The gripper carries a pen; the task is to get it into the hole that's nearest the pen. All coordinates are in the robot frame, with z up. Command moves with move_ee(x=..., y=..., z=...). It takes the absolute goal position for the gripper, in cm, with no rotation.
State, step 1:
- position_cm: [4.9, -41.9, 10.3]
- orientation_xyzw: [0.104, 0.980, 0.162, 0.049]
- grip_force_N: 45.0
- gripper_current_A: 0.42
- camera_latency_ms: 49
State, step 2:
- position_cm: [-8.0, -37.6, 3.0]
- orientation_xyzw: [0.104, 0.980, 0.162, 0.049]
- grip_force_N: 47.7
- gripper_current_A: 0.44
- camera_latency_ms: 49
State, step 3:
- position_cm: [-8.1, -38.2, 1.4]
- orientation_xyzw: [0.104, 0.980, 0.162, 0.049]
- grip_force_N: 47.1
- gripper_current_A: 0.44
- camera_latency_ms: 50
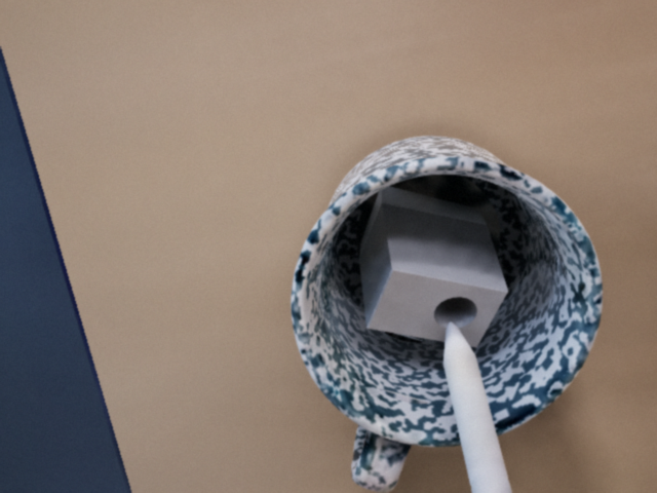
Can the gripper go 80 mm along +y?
move_ee(x=-8.1, y=-30.2, z=1.4)
